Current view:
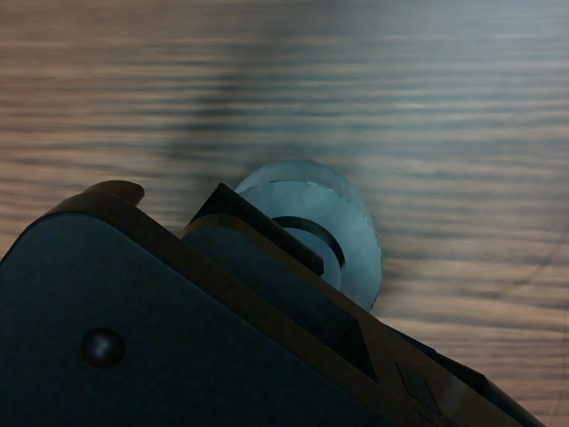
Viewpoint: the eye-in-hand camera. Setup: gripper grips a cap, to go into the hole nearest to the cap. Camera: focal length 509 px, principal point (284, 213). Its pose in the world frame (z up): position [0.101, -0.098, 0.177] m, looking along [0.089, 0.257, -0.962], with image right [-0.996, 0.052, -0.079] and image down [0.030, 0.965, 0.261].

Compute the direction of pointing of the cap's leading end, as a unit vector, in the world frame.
[-0.06, -0.21, -0.98]

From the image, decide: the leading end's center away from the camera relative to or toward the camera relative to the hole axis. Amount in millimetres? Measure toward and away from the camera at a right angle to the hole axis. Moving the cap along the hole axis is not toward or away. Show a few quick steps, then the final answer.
Leading end at (288, 272), hole at (289, 270)
Gap along the axis ≈ 6.3 mm
Pushed straight in, it lands at (290, 265)
Its miss has a component of 5.1 px toward the camera
Scale that way ≈ 2.87 px/mm
Offset = 5.1 / 2.87 = 1.8 mm
Final answer: 1.8 mm toward

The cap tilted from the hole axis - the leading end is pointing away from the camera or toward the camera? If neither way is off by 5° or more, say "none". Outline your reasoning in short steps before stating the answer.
If it were straight, the cap would be seen about 22° from end-on
It's seen about 35° from end-on
Its rear end leans 35 - 22 = 13° away from the camera, so its leading end points toward the camera
Final answer: toward

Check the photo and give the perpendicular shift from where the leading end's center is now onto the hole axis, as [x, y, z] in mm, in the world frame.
[0.4, 1.7, 0.0]

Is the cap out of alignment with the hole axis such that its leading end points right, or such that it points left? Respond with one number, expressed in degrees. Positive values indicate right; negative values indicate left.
1

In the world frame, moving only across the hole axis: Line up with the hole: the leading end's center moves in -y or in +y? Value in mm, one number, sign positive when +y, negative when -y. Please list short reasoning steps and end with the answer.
Move right ≈ 0.0 mm, along [-0.98, 0.22, 0.00]
Move away from the camera ≈ 1.8 mm, along [0.22, 0.98, 0.00]
y: 0.0 × 0.22 + 1.8 × 0.98 = 1.8 mm
Final answer: 1.8
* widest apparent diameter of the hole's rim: 112 px
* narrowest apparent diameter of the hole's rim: 104 px
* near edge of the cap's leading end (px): (297, 228)
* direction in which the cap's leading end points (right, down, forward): [0.13, -0.46, 0.88]
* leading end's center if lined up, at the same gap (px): (288, 277)
